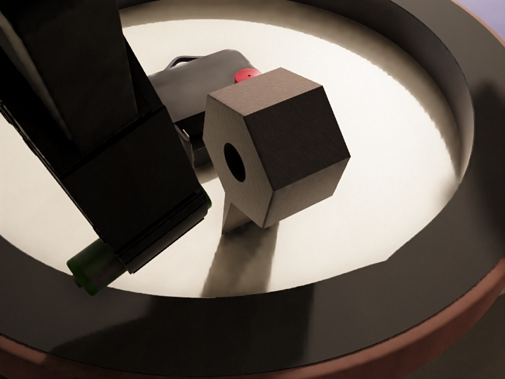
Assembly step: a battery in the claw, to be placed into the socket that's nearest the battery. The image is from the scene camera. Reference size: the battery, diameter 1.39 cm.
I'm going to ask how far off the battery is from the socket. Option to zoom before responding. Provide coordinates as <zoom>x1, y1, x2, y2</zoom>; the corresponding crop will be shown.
<zoom>30, 40, 300, 310</zoom>
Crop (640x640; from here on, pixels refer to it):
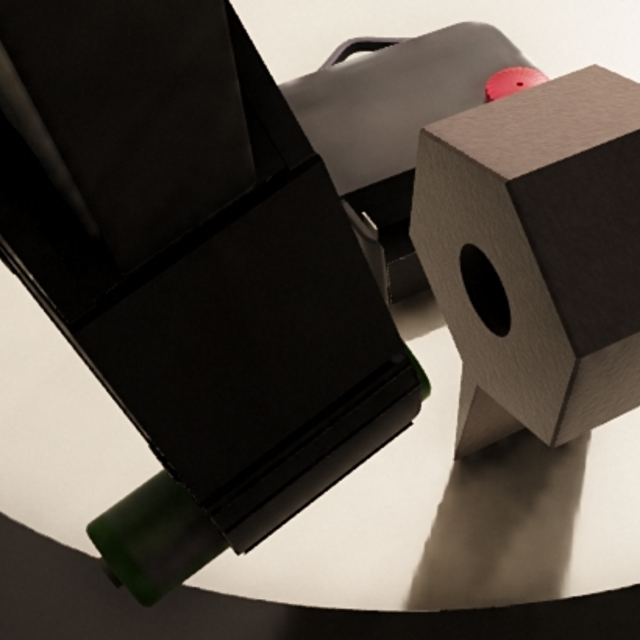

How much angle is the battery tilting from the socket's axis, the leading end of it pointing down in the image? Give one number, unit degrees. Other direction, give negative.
-13.0

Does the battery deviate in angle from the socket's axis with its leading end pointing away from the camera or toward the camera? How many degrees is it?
Toward, 6.3°

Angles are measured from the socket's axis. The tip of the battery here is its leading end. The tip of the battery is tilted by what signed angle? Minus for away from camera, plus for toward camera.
+6.3°

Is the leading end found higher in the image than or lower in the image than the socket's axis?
Lower

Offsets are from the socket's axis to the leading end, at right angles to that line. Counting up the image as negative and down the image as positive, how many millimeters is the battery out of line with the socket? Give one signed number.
+3.8 mm

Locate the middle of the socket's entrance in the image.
[484, 290]

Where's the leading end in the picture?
[405, 353]

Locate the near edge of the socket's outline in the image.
[501, 282]

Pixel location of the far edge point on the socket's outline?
[468, 297]

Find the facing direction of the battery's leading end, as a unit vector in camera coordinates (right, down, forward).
[0.77, -0.59, 0.25]

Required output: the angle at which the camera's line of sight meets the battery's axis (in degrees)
79.5°

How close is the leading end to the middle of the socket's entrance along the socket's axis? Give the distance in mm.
15.3 mm

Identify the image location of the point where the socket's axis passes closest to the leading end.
[392, 329]

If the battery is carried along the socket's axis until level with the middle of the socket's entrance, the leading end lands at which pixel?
[497, 313]
